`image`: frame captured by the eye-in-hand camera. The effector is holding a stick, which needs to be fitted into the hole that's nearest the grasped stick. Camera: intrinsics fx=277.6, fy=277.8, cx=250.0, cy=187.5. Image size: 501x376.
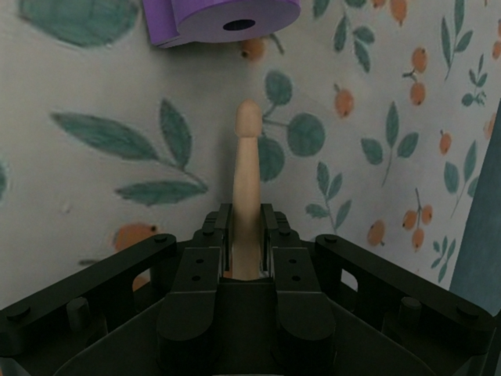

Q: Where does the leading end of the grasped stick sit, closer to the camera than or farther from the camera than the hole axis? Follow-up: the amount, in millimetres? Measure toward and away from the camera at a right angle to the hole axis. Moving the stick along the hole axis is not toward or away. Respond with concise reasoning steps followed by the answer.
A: Leading end at (248, 98), hole at (239, 25)
Gap along the axis ≈ 31.6 mm
Pushed straight in, it lands at (239, 28)
Its miss has a component of 3.2 px farther from the camera
Scale that way ≈ 0.66 px/mm
Offset = 3.2 / 0.66 = 4.8 mm
=> Farther, 4.8 mm
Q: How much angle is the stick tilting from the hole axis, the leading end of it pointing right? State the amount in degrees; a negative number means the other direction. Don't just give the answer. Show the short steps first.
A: Leading end at (248, 98)
50 mm back along its center line: (248, 195)
If it were straight, that would be at (261, 194)
The difference has a component of 13.3 px left
At about 1.84 px/mm, that's 13.3 / 1.84 = 7.2 mm
Its back end leans asin(7.2 / 50) = 8° that way, so its leading end points right
=> 8
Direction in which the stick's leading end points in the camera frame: [0.01, -0.97, -0.26]
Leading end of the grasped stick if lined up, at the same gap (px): (248, 98)
